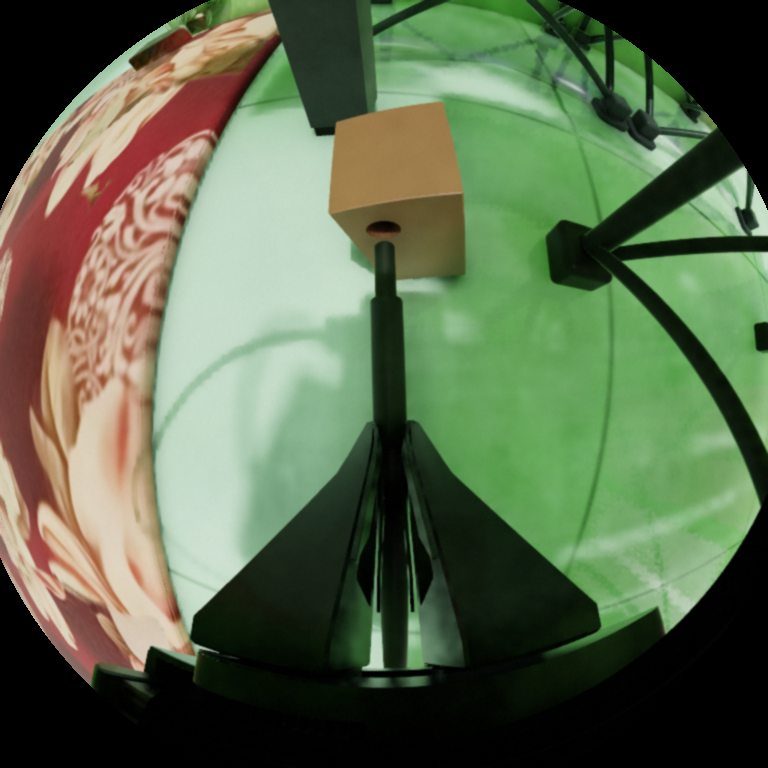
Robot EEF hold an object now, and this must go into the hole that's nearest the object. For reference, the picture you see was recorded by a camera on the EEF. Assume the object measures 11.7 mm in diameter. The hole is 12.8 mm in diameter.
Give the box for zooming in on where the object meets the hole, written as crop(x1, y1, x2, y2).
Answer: crop(310, 220, 460, 370)
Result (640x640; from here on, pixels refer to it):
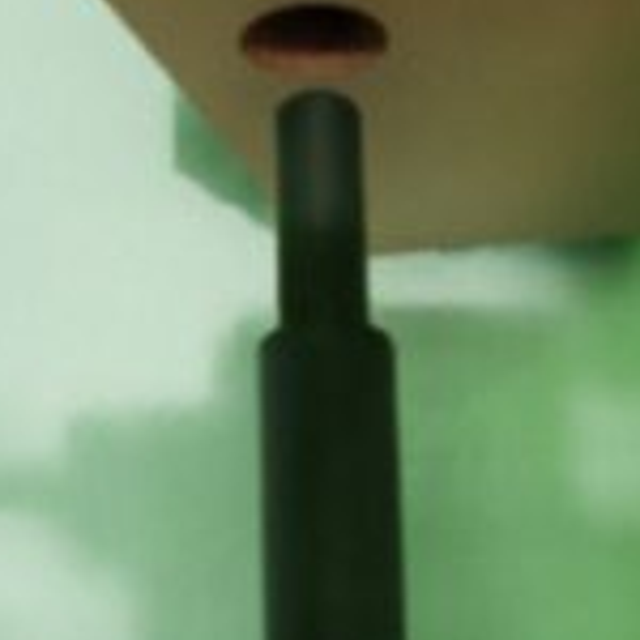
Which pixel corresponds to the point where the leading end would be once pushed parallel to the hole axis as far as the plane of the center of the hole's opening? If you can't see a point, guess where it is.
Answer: (315, 72)
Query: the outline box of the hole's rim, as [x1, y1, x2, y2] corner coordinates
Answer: [239, 4, 389, 77]
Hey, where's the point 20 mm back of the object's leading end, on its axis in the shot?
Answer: (323, 312)
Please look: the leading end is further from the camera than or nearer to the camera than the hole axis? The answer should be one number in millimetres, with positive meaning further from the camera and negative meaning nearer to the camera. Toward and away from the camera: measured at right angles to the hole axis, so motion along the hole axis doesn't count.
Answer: 5.5
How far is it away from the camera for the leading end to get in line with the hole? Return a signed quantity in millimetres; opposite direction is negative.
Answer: -5.5
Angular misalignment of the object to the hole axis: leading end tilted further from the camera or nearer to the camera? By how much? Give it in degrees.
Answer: further, 1.8°
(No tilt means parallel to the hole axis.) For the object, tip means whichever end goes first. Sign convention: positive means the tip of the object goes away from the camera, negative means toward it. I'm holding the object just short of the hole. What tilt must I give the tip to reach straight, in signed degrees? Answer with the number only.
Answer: -1.8
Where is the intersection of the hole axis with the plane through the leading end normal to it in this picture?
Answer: (314, 79)
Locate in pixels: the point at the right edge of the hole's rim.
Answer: (389, 41)
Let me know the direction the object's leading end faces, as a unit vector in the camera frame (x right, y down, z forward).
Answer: [-0.03, -1.00, 0.04]
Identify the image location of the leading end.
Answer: (316, 108)
